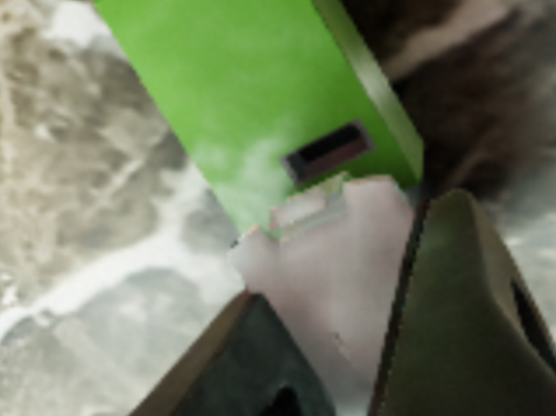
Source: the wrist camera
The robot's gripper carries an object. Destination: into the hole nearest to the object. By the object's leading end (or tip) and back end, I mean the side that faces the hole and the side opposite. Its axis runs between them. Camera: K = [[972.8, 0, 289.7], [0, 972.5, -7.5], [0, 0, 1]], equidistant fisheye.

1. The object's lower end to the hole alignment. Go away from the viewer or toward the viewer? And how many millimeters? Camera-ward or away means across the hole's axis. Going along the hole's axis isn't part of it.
Toward, 3 mm

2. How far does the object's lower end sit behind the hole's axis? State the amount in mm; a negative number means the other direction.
3

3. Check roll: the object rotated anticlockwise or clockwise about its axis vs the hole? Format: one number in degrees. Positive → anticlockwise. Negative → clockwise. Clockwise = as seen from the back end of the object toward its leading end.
0

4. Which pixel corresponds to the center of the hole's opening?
(326,152)

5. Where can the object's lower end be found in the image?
(316,189)

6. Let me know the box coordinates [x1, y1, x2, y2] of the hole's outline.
[284, 122, 369, 181]

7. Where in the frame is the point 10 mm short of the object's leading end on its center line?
(306,222)

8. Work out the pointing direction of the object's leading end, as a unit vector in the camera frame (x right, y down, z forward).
[0.16, -0.23, 0.96]

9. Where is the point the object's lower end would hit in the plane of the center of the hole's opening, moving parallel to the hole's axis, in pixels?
(322,171)
